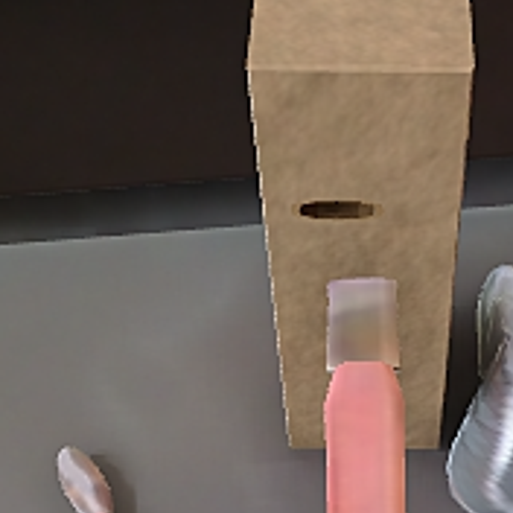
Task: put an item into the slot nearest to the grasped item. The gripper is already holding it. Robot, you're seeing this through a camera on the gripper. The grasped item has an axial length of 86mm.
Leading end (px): x=362, y=283
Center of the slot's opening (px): x=337, y=210
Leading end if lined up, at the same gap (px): x=335, y=271
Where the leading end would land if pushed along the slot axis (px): x=363, y=222
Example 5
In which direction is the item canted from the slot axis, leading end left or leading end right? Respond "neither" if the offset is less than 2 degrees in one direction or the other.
neither
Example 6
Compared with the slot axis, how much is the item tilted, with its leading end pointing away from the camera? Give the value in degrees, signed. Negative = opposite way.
0
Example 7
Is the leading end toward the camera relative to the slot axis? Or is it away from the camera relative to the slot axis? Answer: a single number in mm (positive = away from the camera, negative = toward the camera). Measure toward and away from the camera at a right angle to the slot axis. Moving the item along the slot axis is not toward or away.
1.6
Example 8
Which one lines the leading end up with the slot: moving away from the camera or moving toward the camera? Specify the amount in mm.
Toward, 1.6 mm
